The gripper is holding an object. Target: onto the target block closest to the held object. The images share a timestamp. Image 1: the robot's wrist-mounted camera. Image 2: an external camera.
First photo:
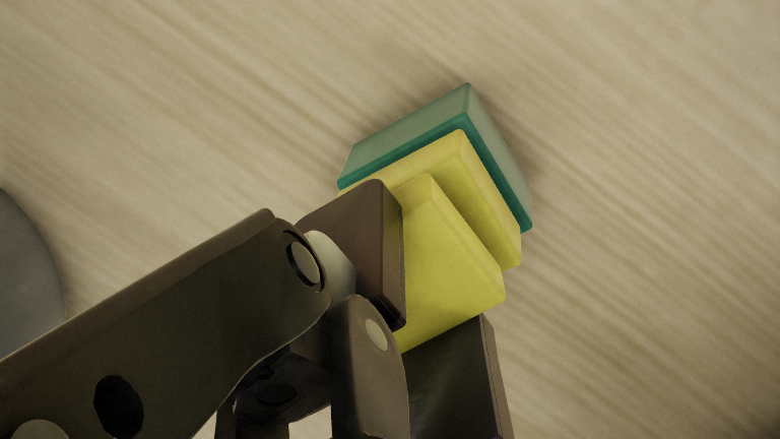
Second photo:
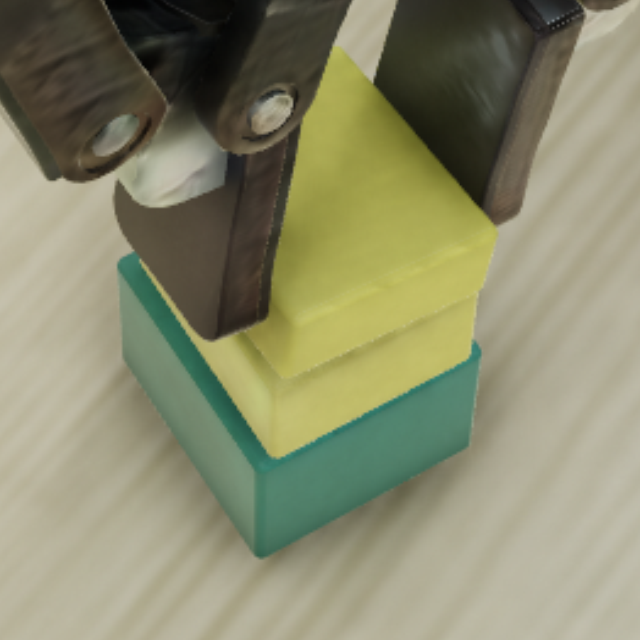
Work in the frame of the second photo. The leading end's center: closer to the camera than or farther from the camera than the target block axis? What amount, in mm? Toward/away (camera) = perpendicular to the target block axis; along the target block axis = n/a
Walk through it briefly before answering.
The second photo: leading end at (304, 238), target block at (306, 236)
The first photo: leading end at (397, 257), target block at (423, 244)
Let g be the gap along the axis, d the offset away from the second photo's camera, and s the offset to the right in the second photo
s ≈ -0.2 mm
In the second photo it looks -0.2 mm out along the axis: 0.53 g + 0.85 d = -0.2
In the first photo it looks -4.5 mm across the axis (right is positive): 0.99 d + 0.11 s = -4.5
Solving: g = 6.9 mm, d = -4.5 mm
=> 4.5 mm closer
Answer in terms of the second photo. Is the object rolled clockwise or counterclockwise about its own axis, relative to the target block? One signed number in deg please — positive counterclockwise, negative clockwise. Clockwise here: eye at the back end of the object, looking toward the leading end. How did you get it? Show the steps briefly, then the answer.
Across its leading end, its midline runs from (202, 283) to (403, 194)
Matched to the target block, that would run from (199, 279) to (406, 198)
So it's rolled about 2° counterclockwise
=> 2
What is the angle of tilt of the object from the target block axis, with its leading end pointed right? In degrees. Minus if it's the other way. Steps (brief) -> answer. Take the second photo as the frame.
Leading end at (304, 238)
10 mm back along its center line: (317, 181)
If it were straight, that would be at (306, 190)
The difference has a component of 10.9 px right
At about 9.0 px/mm, that's 10.9 / 9.0 = 1.2 mm
Its back end leans asin(1.2 / 10) = 7° that way, so its leading end points left
=> -7
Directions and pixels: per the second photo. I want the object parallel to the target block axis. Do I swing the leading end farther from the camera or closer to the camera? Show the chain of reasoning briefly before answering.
Leading end at (304, 238)
10 mm back along its center line: (317, 181)
If it were straight, that would be at (306, 190)
The difference has a component of 10.2 px farther from the camera
At about 7.55 px/mm, that's 10.2 / 7.55 = 1.4 mm
Its back end leans asin(1.4 / 10) = 8° that way, so its leading end points closer to the camera
=> Farther
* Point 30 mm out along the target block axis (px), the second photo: (311, 89)
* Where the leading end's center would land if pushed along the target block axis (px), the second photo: (303, 269)
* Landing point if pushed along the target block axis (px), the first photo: (401, 242)
